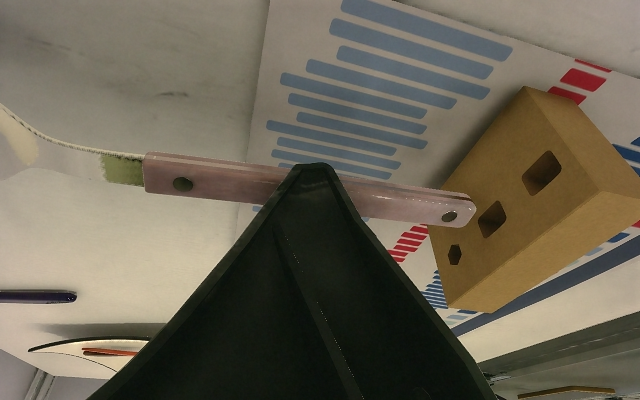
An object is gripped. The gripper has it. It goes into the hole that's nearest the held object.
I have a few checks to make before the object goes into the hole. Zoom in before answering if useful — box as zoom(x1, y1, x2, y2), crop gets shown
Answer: zoom(340, 90, 580, 330)
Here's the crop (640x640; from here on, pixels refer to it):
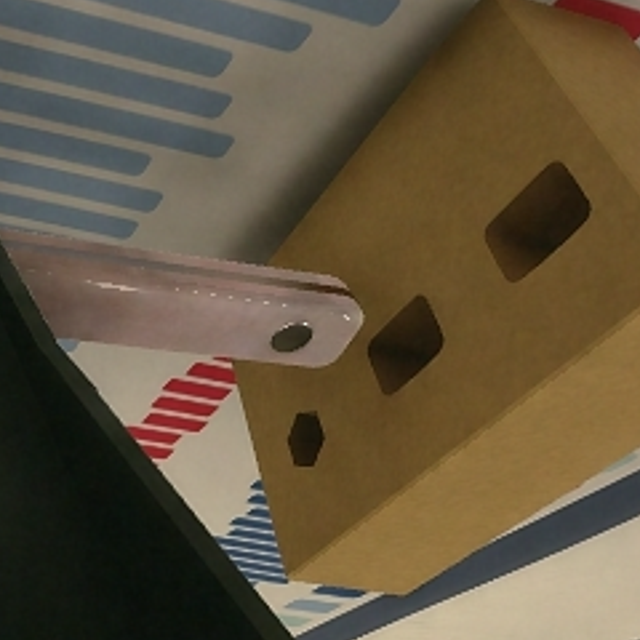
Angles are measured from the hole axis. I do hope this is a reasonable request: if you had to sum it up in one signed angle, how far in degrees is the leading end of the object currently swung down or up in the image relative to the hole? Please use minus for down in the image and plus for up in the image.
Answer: +3°
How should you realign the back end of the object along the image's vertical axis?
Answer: Tilt it up
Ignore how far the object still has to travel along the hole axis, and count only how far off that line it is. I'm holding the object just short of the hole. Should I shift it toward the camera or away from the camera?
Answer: I should shift it away from the camera.
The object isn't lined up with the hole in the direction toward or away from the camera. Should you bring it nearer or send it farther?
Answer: Farther
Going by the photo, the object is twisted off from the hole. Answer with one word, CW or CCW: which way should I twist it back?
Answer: CW
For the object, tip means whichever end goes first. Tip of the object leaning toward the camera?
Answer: No
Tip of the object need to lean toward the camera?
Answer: Yes
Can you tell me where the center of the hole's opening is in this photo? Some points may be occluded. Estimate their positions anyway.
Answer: (403, 346)
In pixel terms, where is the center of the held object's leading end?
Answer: (349, 325)
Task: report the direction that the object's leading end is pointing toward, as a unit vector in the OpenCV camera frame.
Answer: [0.97, 0.12, 0.23]
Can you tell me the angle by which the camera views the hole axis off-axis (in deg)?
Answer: 52
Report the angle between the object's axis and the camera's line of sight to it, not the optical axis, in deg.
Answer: 53
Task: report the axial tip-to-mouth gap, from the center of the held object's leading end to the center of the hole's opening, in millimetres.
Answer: 10
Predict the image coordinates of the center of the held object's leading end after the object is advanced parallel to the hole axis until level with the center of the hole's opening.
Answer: (411, 337)
